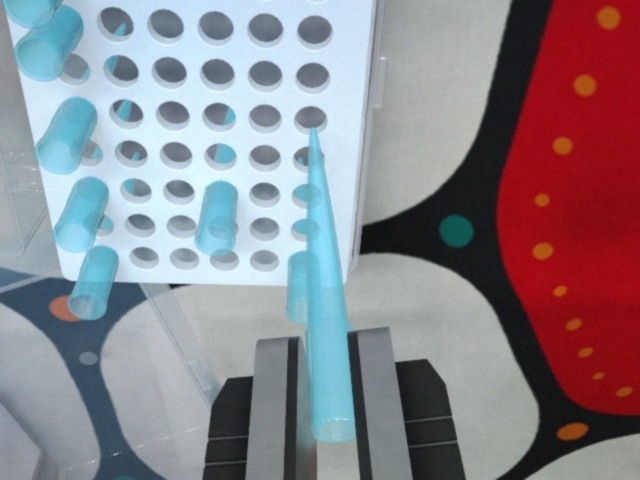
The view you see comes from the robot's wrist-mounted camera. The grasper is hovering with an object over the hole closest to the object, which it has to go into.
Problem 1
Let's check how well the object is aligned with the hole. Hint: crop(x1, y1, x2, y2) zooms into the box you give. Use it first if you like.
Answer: crop(210, 60, 390, 240)
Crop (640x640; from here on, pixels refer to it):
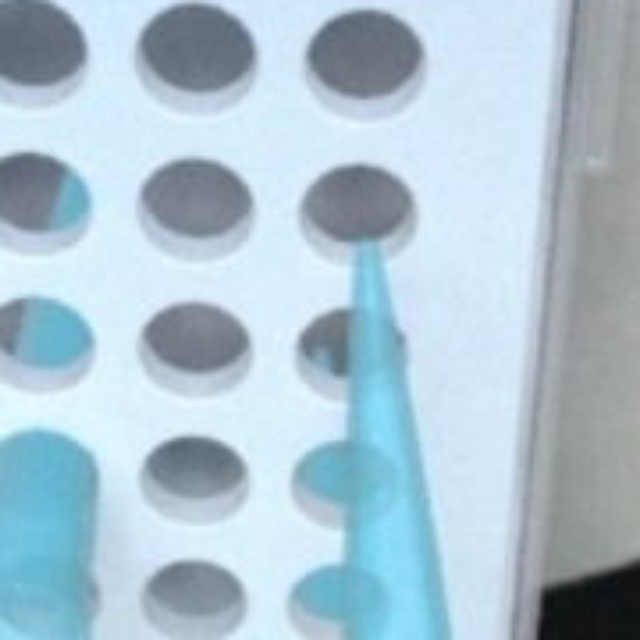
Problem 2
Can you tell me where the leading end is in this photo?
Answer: (366, 246)
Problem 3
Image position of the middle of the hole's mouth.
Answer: (358, 219)
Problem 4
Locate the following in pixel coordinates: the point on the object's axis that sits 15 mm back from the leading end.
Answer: (380, 421)
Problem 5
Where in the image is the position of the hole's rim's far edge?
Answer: (359, 270)
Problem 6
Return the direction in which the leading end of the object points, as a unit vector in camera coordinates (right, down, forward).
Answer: [-0.06, -0.78, 0.62]
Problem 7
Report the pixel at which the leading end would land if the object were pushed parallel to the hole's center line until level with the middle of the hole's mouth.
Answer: (365, 194)
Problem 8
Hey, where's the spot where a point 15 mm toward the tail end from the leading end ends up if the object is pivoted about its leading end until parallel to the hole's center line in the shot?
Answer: (370, 370)
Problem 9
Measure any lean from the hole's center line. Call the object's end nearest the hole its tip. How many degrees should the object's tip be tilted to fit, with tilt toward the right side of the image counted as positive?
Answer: 2°
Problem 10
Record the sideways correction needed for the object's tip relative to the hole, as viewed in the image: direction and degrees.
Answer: Right, 2°
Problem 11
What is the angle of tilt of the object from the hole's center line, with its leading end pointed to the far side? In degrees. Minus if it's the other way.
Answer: -15
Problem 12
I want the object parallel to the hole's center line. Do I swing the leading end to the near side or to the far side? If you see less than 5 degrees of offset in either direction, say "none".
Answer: far side
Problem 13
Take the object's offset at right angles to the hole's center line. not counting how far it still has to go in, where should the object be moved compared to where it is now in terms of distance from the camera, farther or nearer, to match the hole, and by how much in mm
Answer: farther, 1.8 mm
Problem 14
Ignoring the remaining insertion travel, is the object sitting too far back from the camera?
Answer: No.
